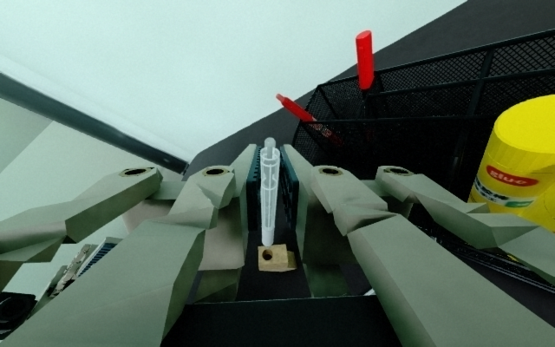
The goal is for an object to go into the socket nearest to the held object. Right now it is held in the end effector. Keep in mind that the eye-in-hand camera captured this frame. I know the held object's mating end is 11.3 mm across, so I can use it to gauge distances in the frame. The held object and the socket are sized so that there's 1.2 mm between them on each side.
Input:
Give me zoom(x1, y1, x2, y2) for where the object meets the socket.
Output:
zoom(220, 200, 320, 300)
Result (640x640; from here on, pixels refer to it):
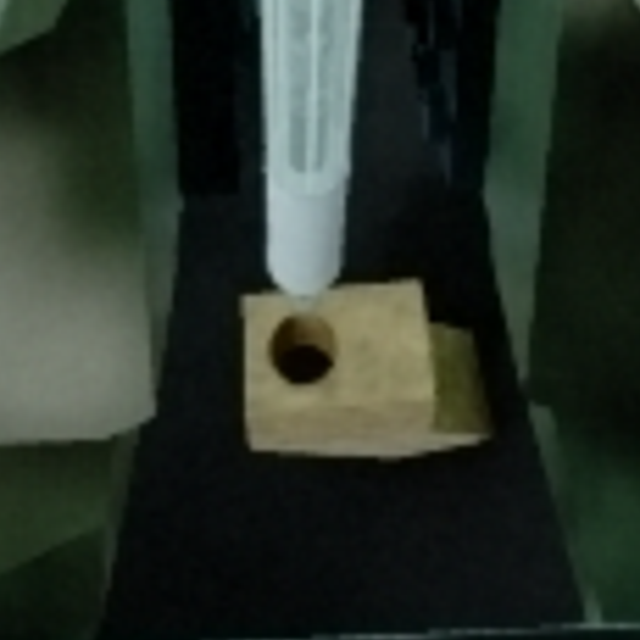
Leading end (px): (304, 300)
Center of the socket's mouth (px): (303, 347)
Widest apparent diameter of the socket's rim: 73 px
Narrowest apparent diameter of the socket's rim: 68 px
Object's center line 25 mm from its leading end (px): (305, 243)
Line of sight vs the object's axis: 19 degrees
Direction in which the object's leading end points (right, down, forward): [-0.05, 0.69, 0.72]
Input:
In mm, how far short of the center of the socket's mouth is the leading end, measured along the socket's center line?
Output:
Hard to tell at this size: roughly 27 to 51 mm. A closer look would help.
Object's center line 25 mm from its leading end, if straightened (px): (302, 238)
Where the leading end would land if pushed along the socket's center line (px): (305, 361)
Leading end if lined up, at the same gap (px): (301, 286)
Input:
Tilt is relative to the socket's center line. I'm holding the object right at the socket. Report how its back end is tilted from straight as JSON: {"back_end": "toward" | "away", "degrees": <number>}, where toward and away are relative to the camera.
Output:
{"back_end": "toward", "degrees": 2}
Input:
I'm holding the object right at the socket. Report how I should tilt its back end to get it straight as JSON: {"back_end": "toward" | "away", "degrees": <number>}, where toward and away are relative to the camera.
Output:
{"back_end": "away", "degrees": 2}
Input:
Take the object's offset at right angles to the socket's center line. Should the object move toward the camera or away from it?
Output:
away
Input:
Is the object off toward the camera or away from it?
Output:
toward
